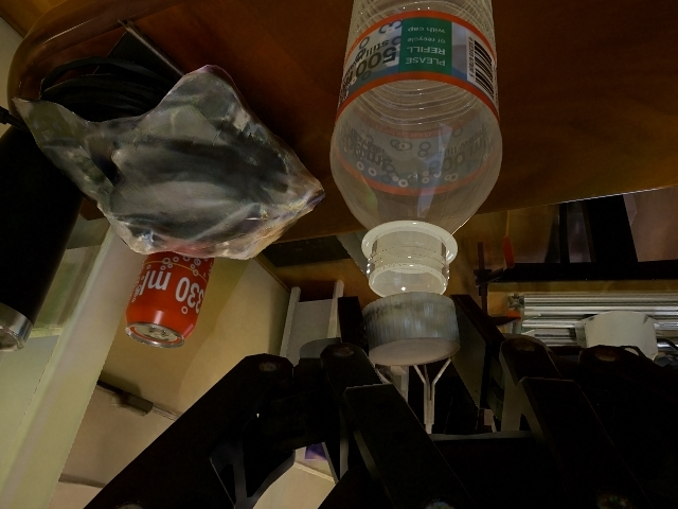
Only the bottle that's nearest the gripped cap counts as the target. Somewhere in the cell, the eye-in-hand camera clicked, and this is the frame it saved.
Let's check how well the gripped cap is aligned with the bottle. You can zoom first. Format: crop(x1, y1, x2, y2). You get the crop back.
crop(310, 210, 470, 370)
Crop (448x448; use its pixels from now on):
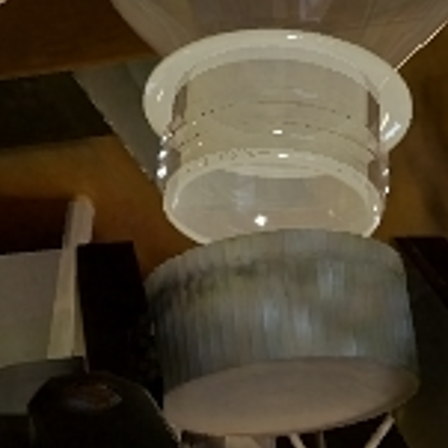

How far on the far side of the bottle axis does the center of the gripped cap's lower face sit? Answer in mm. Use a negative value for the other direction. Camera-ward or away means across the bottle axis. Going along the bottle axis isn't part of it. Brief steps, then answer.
Leading end at [270, 280], bottle at [270, 212]
Gap along the axis ≈ 6.0 mm
Pushed straight on, it lands at [273, 234]
Its miss has a component of 21.1 px to the far side
Scale that way ≈ 3.93 px/mm
Offset = 21.1 / 3.93 = 5.4 mm
=> 5.4

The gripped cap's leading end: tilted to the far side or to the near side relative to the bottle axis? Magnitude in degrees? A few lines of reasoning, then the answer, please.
If it were straight, the gripped cap would be seen about 65° from end-on
It's seen about 68° from end-on
Its back end leans 68 - 65 = 3° to the far side, so its leading end points to the near side
=> Near side, 3°

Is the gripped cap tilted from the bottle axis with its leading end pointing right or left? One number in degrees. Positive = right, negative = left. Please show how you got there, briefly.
Leading end at [270, 280]
10 mm back along its center line: [282, 362]
If it were straight, that would be at [266, 360]
The difference has a component of 15.4 px right
At about 8.92 px/mm, that's 15.4 / 8.92 = 1.7 mm
Its back end leans asin(1.7 / 10) = 10° that way, so its leading end points left
=> -10
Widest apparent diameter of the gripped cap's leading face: 262 px
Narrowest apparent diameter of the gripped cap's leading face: 96 px
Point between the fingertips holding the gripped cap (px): [256, 312]
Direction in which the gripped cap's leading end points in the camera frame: [-0.06, -0.88, 0.48]
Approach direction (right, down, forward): [0.12, -0.85, 0.51]
